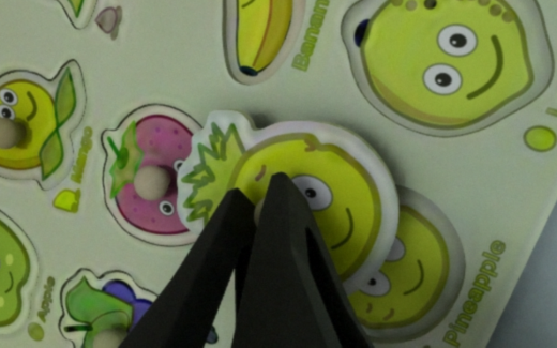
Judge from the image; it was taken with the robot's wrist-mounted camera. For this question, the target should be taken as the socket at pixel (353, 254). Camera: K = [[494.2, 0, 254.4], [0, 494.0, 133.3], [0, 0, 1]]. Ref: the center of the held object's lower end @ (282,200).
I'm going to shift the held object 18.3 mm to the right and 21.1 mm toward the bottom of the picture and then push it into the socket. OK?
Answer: Yes. It's already straight, so go ahead.
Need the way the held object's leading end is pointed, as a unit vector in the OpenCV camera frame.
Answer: [0.33, -0.14, 0.94]
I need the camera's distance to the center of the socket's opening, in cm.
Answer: 16.5 cm
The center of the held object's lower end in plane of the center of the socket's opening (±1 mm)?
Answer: no
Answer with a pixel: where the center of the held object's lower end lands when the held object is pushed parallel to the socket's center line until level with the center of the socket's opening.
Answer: (297,185)
